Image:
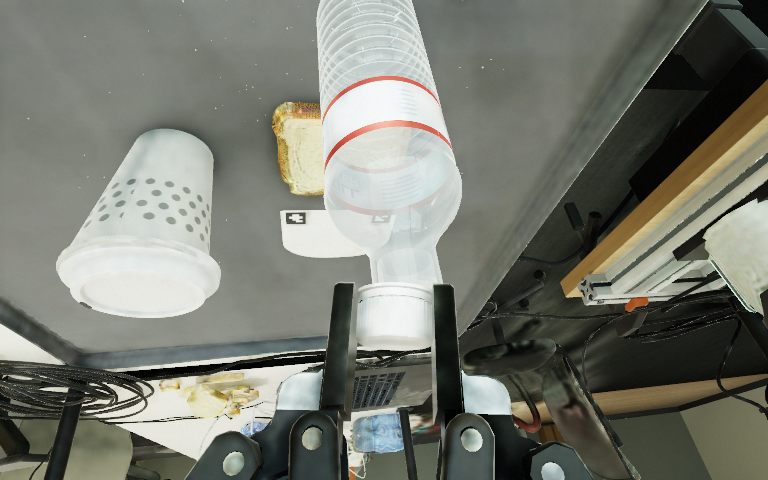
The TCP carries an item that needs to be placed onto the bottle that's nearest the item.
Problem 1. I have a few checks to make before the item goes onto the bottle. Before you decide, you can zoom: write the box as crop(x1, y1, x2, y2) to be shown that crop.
crop(280, 220, 450, 390)
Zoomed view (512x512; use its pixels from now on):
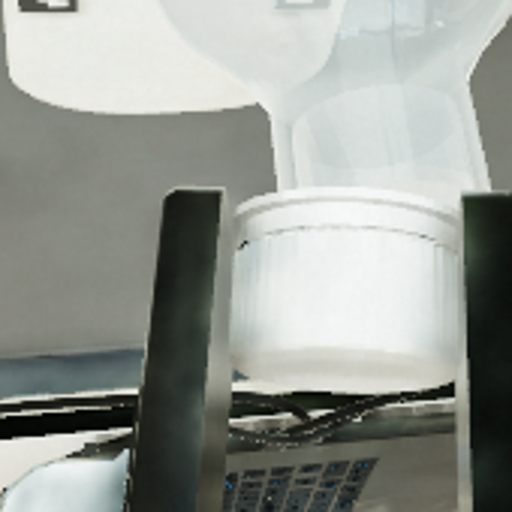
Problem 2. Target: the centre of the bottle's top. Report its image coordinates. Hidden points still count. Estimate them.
(392, 222)
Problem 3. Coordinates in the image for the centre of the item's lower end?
(350, 223)
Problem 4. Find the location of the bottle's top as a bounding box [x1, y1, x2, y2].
[304, 181, 480, 260]
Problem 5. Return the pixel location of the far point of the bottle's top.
(396, 257)
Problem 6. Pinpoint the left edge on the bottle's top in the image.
(304, 236)
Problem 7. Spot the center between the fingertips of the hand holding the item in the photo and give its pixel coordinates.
(347, 227)
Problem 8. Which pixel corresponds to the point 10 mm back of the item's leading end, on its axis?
(347, 312)
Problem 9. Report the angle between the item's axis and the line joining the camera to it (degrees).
72
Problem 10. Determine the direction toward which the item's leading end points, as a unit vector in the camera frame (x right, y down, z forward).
[0.05, -0.90, 0.43]
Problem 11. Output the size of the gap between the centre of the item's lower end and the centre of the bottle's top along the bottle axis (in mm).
6.7
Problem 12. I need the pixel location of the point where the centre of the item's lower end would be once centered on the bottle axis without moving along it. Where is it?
(400, 272)
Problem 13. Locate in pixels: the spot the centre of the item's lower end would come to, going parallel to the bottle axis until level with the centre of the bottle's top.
(342, 170)
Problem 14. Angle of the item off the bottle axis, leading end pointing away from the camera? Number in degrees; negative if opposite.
-6
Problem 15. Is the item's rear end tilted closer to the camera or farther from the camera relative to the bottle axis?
farther
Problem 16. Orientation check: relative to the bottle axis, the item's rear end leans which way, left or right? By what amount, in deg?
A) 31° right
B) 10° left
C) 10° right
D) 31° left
B
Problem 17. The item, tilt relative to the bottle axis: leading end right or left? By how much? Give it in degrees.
10° right
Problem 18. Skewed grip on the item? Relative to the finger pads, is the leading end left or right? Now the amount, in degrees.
1° right
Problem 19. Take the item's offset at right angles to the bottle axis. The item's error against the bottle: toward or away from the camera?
Toward
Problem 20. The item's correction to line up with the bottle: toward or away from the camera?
Away
